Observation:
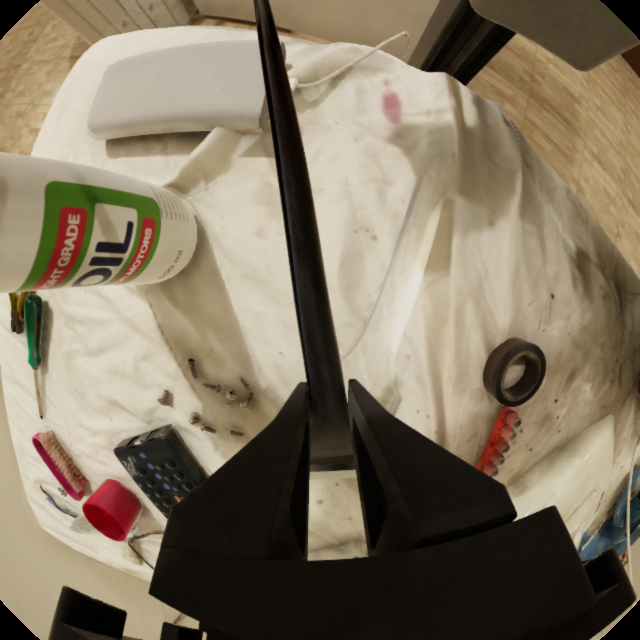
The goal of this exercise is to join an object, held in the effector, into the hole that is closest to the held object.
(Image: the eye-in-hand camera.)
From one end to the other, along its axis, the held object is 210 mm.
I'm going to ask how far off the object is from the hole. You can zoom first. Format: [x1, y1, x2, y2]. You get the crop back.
[230, 310, 430, 510]
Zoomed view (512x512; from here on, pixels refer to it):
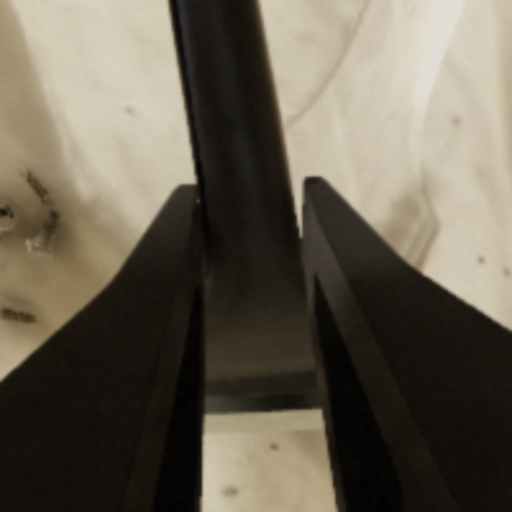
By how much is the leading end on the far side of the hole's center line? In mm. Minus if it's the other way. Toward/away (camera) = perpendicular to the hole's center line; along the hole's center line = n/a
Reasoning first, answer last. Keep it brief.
Leading end at [281, 388], hole at [309, 384]
Gap along the axis ≈ 1.5 mm
Pushed straight in, it lands at [281, 390]
Its miss has a component of 9.2 px towards the camera
Scale that way ≈ 3.6 px/mm
Offset = 9.2 / 3.6 = 2.6 mm
Answer: -2.6
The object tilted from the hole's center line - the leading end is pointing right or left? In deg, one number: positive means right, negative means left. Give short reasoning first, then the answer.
Leading end at [281, 388]
50 mm back along its center line: [268, 322]
If it were straight, that would be at [286, 320]
The difference has a component of 17.4 px left
At about 5.08 px/mm, that's 17.4 / 5.08 = 3.4 mm
Its rear end leans asin(3.4 / 50) = 4° that way, so its leading end points right
Answer: 4
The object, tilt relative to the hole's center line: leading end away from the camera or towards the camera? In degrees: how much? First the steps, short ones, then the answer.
Leading end at [281, 388]
50 mm back along its center line: [268, 322]
If it were straight, that would be at [286, 320]
The difference has a component of 4.4 px towards the camera
At about 4.64 px/mm, that's 4.4 / 4.64 = 0.9 mm
Its rear end leans asin(0.9 / 50) = 1° that way, so its leading end points away from the camera
Answer: 1° away
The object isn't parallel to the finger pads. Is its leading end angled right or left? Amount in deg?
4° right
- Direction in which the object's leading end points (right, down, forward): [0.11, 0.68, 0.72]
